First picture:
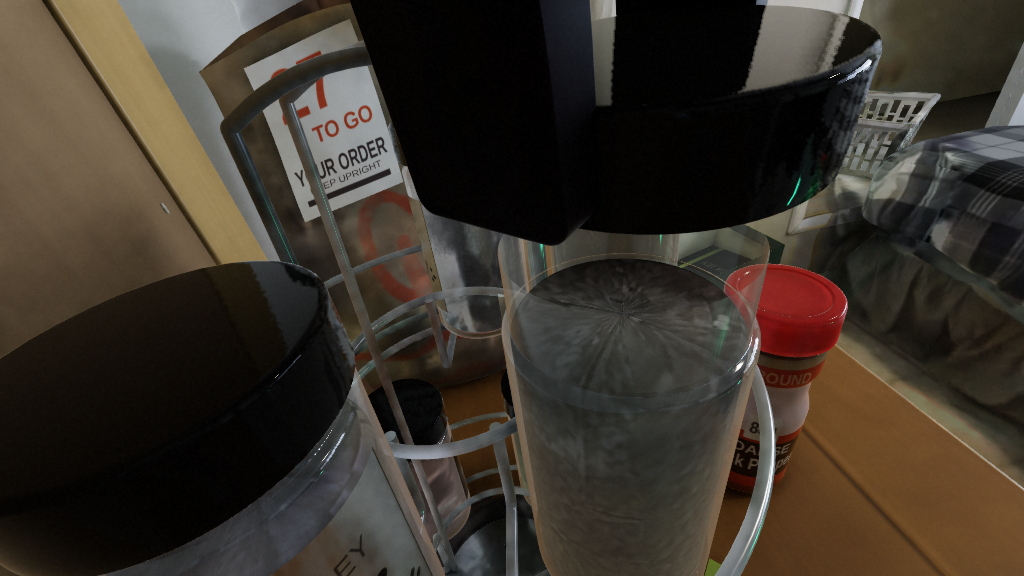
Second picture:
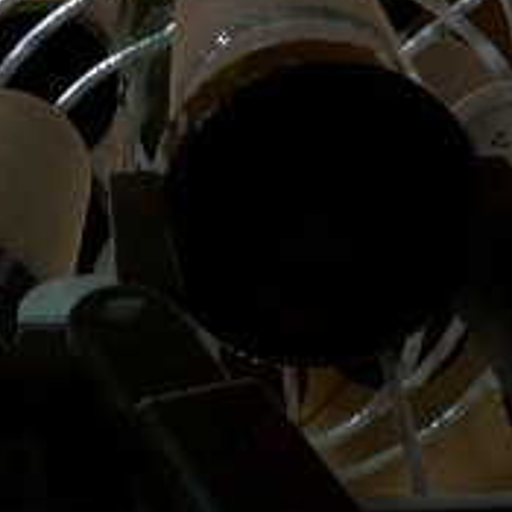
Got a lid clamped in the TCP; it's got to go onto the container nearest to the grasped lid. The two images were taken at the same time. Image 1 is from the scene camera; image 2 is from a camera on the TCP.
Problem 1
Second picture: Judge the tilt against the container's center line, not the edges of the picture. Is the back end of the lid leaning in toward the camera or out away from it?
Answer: toward
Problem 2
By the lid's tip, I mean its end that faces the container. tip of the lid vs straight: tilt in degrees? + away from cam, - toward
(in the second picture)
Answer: +1.8°
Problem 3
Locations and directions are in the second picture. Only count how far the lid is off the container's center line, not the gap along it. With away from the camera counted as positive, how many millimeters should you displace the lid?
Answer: 2.6 mm
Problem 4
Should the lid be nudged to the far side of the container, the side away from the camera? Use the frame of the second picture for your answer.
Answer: Yes
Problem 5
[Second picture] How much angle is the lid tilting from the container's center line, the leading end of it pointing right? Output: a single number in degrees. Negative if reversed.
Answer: -6.3
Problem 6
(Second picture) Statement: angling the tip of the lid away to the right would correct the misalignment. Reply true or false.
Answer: true
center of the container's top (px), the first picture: (622, 310)
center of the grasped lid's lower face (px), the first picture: (646, 145)
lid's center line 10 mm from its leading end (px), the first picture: (650, 66)
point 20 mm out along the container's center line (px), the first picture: (624, 202)
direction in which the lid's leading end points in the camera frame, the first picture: [0.14, 0.76, 0.63]
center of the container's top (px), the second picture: (297, 134)
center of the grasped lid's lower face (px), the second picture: (304, 191)
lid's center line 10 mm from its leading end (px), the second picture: (318, 217)
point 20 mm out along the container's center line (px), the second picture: (308, 182)
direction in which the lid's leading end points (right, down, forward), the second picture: [-0.02, -0.36, 0.93]
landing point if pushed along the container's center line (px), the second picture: (289, 121)
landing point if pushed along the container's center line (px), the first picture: (638, 310)
